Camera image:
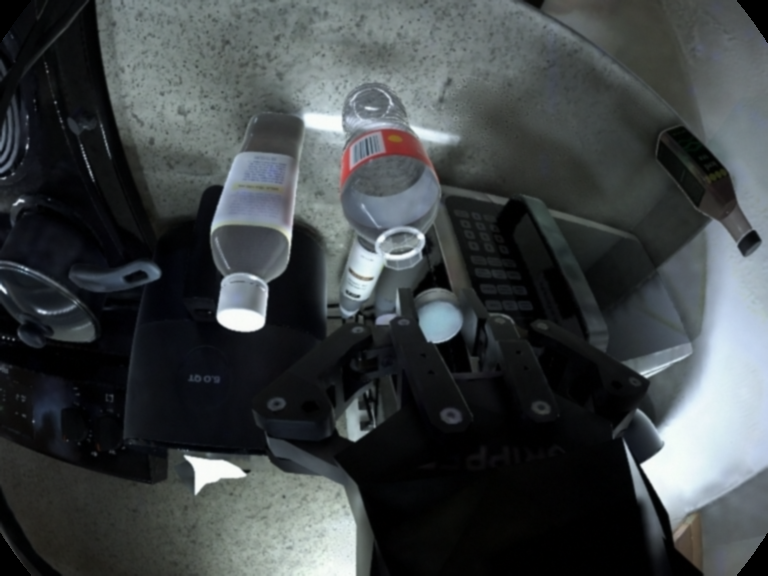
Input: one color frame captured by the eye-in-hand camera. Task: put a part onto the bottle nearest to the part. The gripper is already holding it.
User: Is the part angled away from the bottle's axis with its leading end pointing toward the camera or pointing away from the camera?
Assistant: Away
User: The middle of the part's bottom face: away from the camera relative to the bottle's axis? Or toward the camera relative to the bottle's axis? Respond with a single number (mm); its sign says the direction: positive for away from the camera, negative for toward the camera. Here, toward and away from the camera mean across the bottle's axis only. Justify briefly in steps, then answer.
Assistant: Leading end at (434, 311), bottle at (402, 258)
Gap along the axis ≈ 28.5 mm
Pushed straight on, it lands at (424, 268)
Its miss has a component of 14.5 px away from the camera
Scale that way ≈ 1.01 px/mm
Offset = 14.5 / 1.01 = 14.4 mm
Final answer: 14.4
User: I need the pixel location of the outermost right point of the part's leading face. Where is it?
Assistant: (459, 305)
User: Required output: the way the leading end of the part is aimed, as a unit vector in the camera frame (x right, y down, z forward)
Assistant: [-0.03, -0.44, 0.90]
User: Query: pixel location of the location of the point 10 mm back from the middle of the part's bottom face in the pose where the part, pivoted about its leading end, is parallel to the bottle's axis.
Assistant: (438, 327)
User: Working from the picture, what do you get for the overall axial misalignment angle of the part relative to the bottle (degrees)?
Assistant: 32°
